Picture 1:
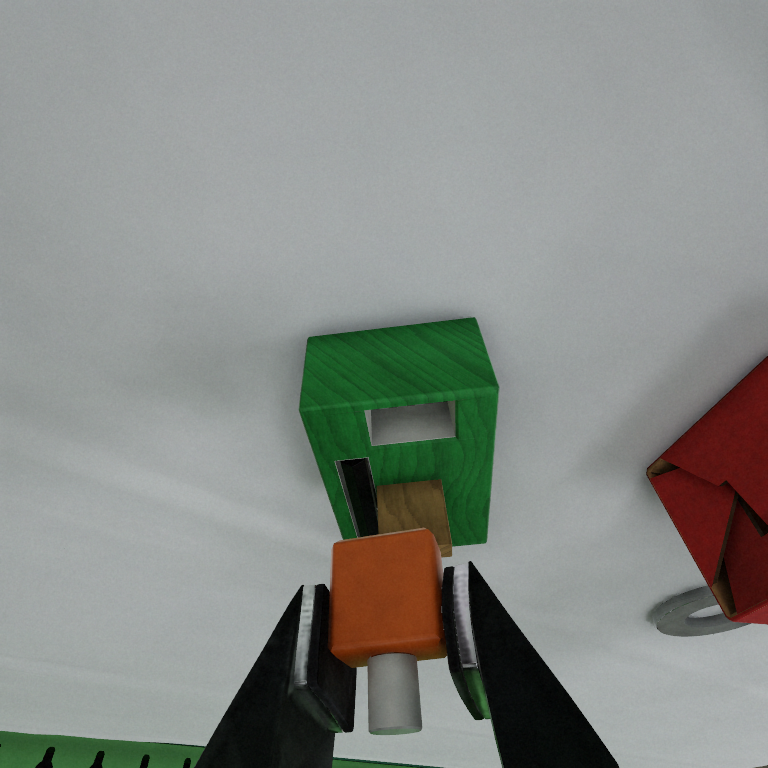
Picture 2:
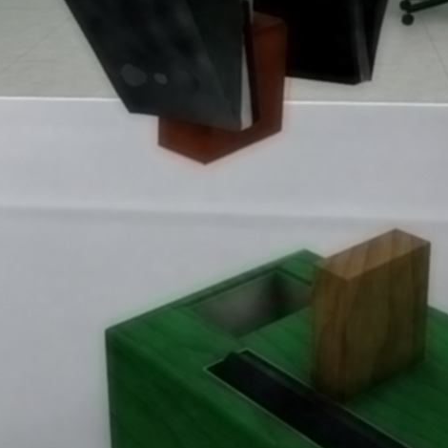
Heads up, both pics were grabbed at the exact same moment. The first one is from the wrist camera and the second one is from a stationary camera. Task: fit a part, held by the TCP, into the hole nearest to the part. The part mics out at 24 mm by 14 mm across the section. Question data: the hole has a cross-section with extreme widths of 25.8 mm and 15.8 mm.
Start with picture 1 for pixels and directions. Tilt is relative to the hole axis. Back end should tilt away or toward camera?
toward
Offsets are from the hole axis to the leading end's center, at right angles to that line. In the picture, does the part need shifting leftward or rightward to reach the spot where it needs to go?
It needs shifting rightward.
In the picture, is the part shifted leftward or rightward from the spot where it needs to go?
It's shifted leftward.
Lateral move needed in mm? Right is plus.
9.4 mm
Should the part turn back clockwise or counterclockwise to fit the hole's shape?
clockwise
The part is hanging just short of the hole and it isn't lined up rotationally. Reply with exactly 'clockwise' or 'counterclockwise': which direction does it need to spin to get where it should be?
clockwise
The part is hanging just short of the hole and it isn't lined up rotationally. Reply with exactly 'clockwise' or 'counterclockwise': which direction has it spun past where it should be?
counterclockwise
